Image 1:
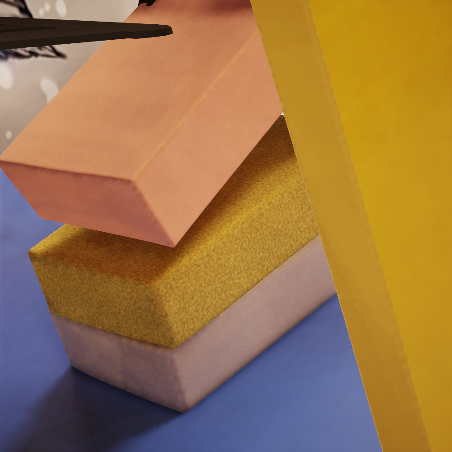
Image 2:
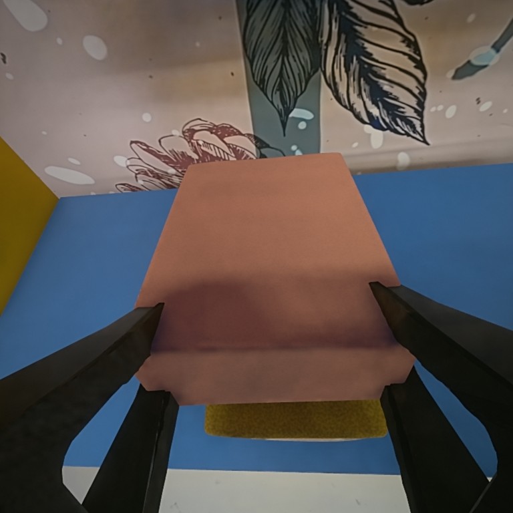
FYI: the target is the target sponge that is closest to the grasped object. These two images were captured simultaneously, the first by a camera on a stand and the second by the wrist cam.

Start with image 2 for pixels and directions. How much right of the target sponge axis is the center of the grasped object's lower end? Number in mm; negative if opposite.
-6
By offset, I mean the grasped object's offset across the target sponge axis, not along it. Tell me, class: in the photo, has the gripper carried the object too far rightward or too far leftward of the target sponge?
It has carried it too far leftward.
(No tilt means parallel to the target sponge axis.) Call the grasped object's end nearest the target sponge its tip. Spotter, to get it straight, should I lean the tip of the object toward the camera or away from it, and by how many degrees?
Away from the camera, 14.7°
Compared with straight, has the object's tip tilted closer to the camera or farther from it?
Closer to the camera.
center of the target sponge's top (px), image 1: (194,184)
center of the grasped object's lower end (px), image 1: (189,133)
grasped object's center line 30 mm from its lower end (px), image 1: (147,65)
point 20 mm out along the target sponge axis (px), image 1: (177,133)
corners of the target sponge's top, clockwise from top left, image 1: (19,252), (230,107), (363,118), (148,281)
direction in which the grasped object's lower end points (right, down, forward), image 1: [0.44, 0.71, 0.56]
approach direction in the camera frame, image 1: [0.28, 0.86, 0.43]
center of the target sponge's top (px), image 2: (287,298)
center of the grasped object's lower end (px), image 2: (271,278)
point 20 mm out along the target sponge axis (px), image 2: (286,277)
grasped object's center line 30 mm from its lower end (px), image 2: (264,217)
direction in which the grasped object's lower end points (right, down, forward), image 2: [0.11, 0.73, 0.67]
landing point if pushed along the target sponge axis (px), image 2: (274,299)
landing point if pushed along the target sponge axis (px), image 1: (206,185)
